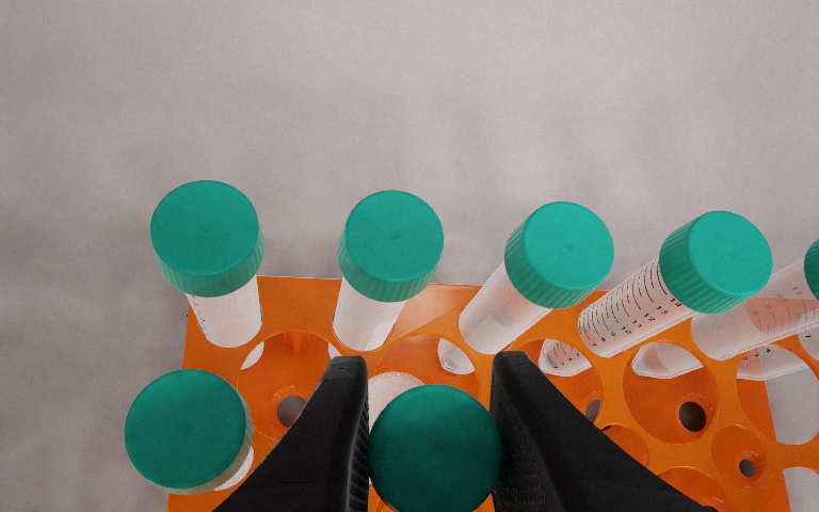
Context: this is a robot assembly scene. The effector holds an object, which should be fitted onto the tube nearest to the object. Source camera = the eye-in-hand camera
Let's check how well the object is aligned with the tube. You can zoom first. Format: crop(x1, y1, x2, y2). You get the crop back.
crop(280, 252, 540, 512)
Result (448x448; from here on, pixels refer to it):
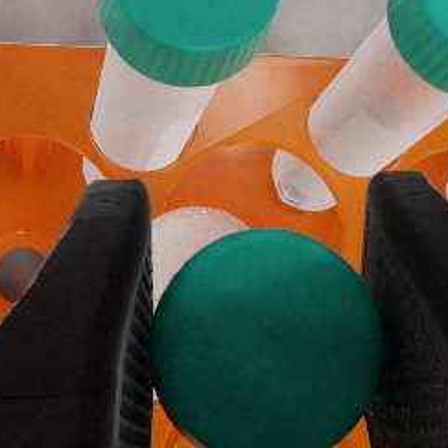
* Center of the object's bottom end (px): [261, 348]
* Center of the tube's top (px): [198, 285]
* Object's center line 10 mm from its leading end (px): [267, 343]
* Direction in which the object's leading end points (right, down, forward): [-0.02, 0.32, 0.95]
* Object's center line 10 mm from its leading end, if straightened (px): [284, 338]
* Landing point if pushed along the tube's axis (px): [243, 357]
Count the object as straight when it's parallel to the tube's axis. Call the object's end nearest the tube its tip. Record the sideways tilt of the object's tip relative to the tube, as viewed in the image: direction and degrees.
Right, 8°
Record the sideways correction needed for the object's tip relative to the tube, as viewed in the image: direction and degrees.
Left, 8°
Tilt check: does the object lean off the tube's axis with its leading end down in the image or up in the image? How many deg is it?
Up, 3°
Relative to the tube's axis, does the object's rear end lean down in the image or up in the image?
Down
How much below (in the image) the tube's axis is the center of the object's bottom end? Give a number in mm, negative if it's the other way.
7
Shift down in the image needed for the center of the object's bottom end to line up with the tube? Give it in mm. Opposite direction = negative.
-7
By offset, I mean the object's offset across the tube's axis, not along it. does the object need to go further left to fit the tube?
yes
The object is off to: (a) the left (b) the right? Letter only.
b
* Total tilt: 9°
